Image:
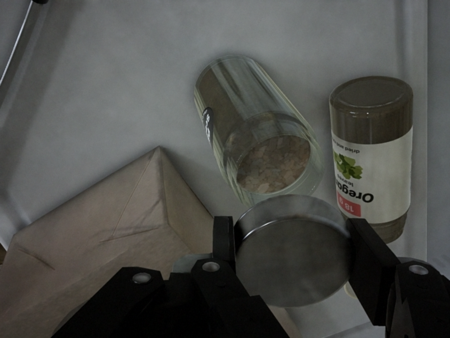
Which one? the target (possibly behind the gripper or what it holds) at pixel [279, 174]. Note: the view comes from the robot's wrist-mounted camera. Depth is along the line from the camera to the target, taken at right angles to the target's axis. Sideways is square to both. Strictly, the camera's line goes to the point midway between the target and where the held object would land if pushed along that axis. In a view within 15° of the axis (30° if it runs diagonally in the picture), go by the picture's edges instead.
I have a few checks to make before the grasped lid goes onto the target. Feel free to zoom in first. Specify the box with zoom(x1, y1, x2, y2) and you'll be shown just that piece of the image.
zoom(160, 70, 400, 310)
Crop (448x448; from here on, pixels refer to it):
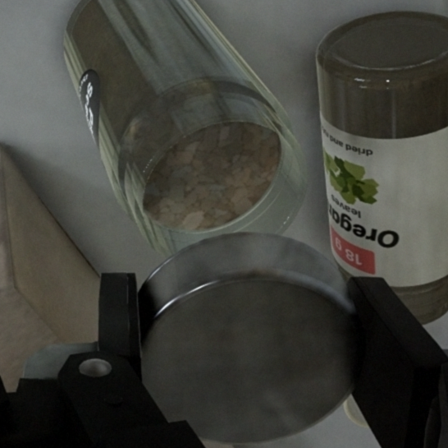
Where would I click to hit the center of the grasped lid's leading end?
(240, 321)
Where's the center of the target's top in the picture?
(223, 195)
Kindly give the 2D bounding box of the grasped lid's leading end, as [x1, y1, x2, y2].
[130, 230, 351, 401]
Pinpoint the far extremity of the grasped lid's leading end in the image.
(278, 393)
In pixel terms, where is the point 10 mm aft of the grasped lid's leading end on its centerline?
(247, 356)
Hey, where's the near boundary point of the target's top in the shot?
(187, 126)
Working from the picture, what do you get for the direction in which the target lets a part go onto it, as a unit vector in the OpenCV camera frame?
[-0.20, -0.52, 0.83]
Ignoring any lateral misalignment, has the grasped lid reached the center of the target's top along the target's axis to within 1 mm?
no
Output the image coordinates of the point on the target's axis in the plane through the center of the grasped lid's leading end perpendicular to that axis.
(258, 256)
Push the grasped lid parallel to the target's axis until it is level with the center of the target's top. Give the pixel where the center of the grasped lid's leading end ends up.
(208, 257)
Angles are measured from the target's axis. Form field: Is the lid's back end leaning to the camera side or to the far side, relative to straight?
The back end leans 5.2° to the camera side.
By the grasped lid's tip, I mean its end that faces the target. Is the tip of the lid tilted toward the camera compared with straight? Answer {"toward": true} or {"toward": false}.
{"toward": false}
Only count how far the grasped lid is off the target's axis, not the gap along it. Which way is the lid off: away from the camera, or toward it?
away
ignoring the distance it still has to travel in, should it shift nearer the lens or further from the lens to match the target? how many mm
nearer the lens, 13 mm
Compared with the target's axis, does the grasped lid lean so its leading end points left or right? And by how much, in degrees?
right, 9.4 degrees
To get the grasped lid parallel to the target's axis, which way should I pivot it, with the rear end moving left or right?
right
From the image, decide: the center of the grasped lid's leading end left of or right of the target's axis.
left
